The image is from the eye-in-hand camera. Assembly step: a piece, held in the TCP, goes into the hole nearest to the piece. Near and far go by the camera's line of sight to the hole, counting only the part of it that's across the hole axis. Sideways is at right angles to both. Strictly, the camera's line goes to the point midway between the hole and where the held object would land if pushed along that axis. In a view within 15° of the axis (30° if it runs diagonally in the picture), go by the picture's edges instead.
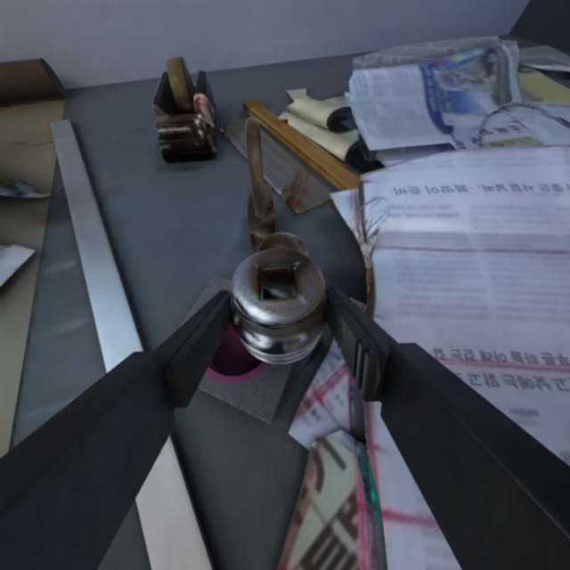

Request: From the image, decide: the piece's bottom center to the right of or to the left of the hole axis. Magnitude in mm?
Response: 25.9 mm right
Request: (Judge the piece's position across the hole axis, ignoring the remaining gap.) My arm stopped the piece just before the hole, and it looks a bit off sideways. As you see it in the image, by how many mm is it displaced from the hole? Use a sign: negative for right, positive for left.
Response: -25.9 mm
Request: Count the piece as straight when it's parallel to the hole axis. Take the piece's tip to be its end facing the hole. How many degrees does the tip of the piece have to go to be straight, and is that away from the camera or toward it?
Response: 4°, away from the camera
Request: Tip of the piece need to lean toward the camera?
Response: No
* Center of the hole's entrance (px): (236, 337)
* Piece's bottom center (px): (280, 321)
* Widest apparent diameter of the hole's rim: 75 px
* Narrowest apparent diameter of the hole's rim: 68 px
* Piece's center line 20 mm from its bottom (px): (279, 304)
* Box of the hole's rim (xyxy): [199, 304, 271, 376]
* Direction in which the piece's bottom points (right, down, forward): [0.00, 0.53, 0.85]
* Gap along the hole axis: 25.4 mm
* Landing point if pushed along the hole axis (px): (280, 334)
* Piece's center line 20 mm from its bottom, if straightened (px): (280, 306)
